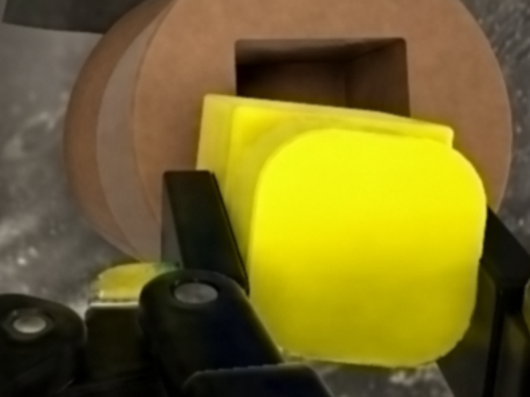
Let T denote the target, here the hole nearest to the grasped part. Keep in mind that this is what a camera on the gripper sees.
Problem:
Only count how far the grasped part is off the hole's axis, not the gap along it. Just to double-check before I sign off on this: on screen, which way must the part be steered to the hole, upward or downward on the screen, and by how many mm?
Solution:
Upward, 9.9 mm

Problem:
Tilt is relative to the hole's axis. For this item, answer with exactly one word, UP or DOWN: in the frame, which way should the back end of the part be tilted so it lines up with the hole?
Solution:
UP

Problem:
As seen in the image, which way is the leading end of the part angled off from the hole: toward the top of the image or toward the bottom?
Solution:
top

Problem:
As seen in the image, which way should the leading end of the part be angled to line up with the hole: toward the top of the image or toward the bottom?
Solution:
bottom

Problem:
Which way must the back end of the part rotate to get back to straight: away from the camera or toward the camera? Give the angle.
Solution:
Away from the camera, 7.5°

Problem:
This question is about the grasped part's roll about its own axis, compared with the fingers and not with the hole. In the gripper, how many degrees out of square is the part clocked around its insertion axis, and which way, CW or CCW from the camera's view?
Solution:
6.0° CW

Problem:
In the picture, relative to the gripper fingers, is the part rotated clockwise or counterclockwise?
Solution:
It's rotated clockwise.

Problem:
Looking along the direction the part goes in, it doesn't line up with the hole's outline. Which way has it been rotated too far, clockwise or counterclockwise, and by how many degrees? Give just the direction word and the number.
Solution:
clockwise 7.1

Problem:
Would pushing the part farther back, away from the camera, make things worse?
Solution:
No
